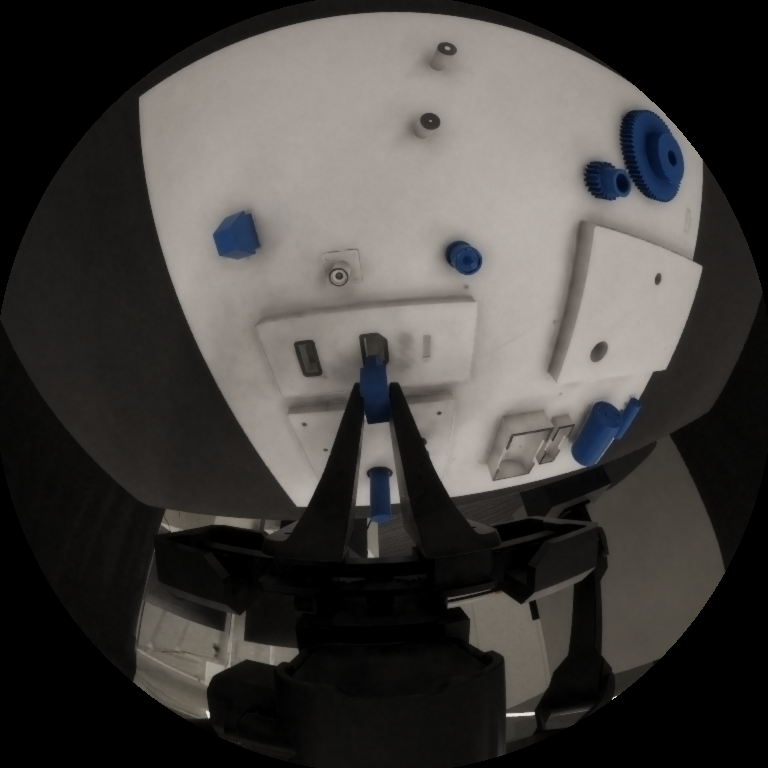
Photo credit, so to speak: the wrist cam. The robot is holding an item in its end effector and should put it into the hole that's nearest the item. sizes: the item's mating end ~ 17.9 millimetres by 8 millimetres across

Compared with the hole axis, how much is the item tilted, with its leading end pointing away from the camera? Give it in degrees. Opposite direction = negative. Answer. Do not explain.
0
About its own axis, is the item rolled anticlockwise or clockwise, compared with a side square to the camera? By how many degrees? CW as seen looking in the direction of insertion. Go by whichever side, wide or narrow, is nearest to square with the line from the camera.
6° anticlockwise
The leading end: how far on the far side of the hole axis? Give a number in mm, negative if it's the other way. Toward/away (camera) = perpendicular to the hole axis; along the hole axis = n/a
5.9
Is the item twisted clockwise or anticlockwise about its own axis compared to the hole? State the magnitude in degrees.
1° anticlockwise
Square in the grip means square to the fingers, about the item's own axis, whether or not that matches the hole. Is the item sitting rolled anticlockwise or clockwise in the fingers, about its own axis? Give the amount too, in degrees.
8° anticlockwise
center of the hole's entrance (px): (374, 351)
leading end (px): (375, 370)
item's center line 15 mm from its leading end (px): (376, 389)
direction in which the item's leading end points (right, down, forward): [-0.05, -0.63, 0.78]
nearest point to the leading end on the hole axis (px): (375, 361)
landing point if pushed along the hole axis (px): (375, 361)
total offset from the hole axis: 5.9 mm
